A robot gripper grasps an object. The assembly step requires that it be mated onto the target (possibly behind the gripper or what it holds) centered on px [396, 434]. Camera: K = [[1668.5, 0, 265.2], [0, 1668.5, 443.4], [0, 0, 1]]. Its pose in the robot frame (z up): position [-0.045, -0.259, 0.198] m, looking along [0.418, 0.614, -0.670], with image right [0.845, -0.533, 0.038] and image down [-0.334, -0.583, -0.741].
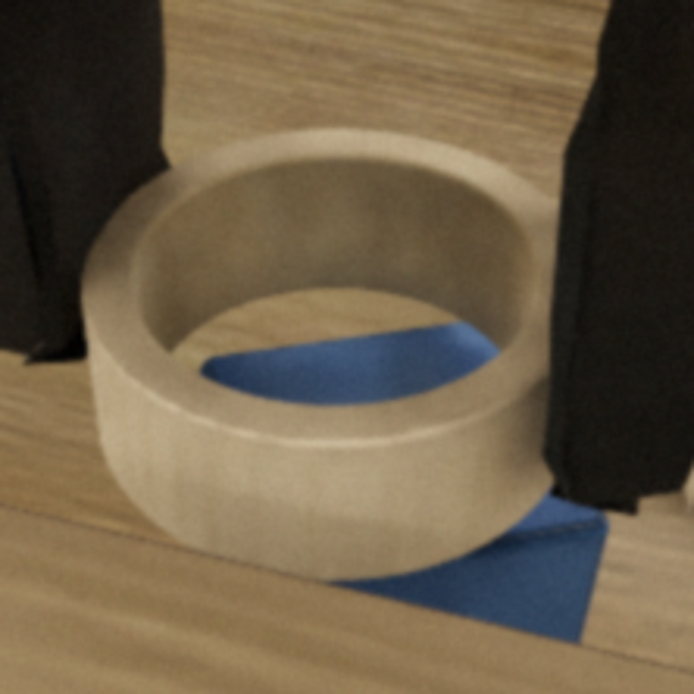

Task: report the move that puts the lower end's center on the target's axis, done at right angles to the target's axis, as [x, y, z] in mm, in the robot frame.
[5.0, -2.7, 0.0]

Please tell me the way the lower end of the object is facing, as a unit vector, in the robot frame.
[0.07, -0.01, -1.00]

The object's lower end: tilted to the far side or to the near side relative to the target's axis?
far side

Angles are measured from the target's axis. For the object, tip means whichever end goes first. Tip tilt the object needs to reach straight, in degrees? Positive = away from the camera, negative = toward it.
-2°

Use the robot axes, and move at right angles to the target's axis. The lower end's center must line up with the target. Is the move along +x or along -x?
+x

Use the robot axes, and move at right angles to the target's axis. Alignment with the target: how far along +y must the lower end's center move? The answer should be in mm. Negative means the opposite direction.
-3

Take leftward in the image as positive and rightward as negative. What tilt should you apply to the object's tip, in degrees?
4°

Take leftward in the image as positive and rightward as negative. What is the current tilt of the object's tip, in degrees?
-4°

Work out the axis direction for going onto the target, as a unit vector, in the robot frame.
[0.00, 0.00, -1.00]

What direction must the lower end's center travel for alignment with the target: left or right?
right

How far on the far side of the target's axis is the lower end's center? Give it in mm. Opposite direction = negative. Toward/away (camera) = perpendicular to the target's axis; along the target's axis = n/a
-1
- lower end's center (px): (334, 407)
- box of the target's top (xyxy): [193, 311, 621, 584]
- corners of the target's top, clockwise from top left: (193, 352), (493, 311), (621, 525), (279, 584)
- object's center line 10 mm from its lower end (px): (334, 317)
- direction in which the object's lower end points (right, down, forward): [0.03, 0.72, 0.69]
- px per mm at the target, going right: 11.4
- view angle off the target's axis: 49°
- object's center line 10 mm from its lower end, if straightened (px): (343, 315)
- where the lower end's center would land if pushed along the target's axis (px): (332, 436)
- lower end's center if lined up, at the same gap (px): (400, 406)
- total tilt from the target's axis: 4°
